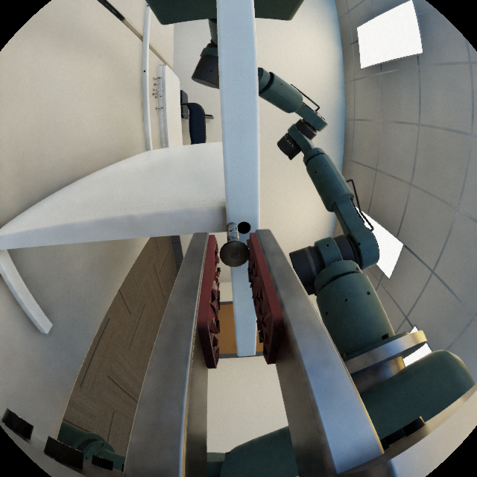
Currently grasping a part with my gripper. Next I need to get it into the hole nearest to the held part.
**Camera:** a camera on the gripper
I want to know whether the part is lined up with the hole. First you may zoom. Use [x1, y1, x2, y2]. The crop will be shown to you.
[180, 190, 280, 290]
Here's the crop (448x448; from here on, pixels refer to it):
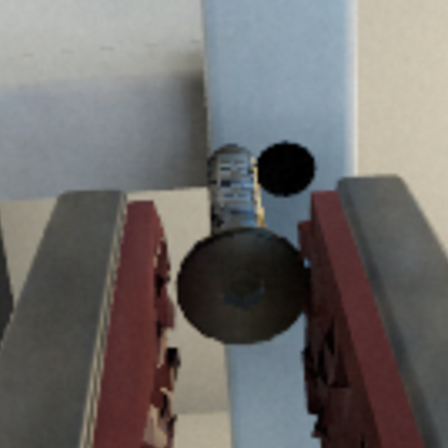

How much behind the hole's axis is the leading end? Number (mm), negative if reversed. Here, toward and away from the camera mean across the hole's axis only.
-2.2

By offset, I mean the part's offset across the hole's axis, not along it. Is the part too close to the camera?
Yes.

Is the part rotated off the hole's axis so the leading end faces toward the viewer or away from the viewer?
away

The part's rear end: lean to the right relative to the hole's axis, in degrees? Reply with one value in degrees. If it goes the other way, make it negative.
1
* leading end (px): [231, 164]
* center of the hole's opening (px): [285, 169]
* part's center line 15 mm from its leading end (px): [237, 229]
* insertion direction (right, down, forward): [-0.06, -0.50, 0.86]
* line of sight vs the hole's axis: 28°
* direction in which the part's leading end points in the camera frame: [-0.06, -0.42, 0.90]
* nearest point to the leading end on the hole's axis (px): [286, 177]
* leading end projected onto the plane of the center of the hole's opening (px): [230, 157]
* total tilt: 5°
